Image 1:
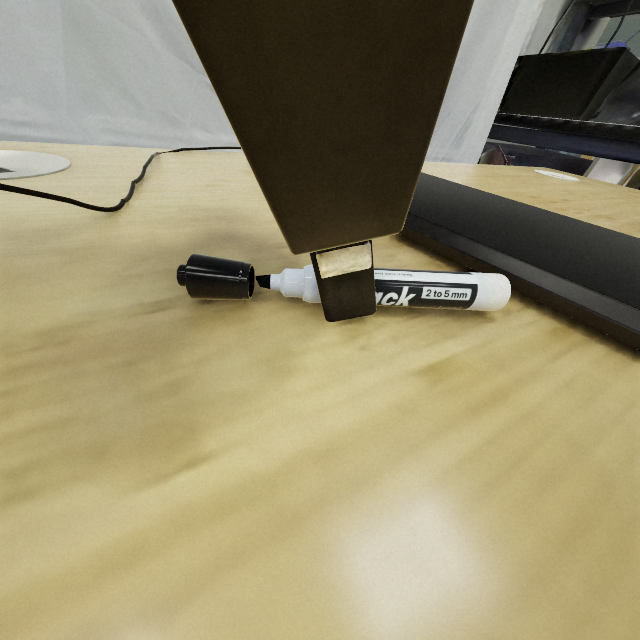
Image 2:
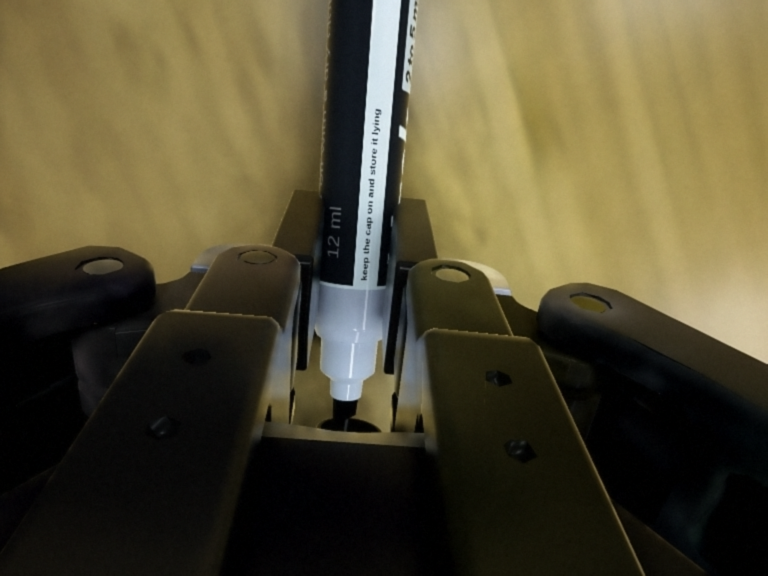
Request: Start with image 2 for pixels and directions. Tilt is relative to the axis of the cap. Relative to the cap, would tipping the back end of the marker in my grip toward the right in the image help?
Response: Yes

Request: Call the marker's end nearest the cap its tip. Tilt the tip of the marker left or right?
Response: Left

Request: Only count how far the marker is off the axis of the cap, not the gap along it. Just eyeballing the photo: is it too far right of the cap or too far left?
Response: It's too far left.

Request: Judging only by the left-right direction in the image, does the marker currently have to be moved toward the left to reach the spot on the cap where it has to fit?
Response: No

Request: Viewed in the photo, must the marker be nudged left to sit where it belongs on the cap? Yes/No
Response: No
